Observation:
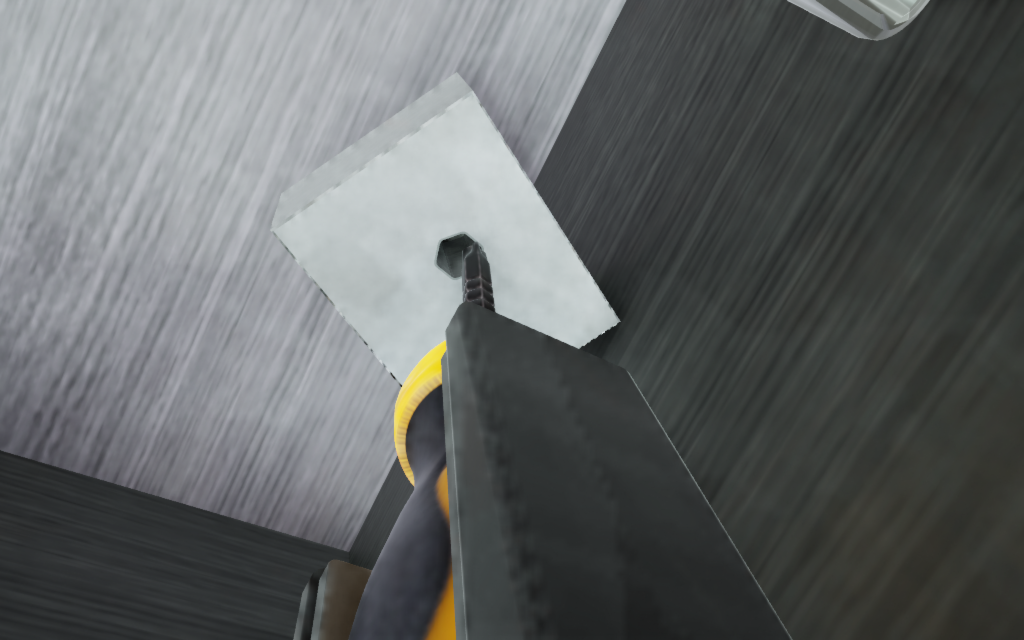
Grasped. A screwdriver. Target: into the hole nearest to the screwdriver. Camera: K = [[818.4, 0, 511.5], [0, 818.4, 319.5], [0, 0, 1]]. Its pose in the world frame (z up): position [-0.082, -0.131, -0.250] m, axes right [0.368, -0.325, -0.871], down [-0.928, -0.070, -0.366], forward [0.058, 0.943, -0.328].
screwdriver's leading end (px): (473, 246)
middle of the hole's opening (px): (459, 256)
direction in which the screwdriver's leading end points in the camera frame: [-0.07, -0.41, 0.91]
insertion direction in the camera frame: [-0.17, -0.40, 0.90]
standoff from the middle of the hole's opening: 0.0139 m
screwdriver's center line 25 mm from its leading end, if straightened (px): (490, 286)
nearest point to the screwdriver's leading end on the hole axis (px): (465, 276)
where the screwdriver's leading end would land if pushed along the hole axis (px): (466, 227)

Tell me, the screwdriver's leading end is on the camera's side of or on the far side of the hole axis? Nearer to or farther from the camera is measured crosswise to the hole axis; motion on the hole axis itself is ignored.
camera's side

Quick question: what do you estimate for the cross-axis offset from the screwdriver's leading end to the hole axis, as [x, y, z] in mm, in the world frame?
[-6.7, 2.6, -1.6]

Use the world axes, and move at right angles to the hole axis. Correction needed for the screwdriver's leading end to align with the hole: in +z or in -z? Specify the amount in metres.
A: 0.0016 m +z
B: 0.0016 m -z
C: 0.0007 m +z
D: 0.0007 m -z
B

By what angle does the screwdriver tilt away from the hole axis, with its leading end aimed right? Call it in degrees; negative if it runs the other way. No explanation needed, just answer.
6

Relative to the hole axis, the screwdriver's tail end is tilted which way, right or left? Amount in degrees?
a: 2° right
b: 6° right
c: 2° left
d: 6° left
d

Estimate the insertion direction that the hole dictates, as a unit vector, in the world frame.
[0.36, 0.93, 0.00]

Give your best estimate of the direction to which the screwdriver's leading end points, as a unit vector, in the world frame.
[0.41, 0.91, -0.08]

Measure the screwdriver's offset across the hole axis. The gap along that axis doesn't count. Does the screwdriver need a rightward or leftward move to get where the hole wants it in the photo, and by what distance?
Leftward, 4.0 mm

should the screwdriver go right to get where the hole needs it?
no
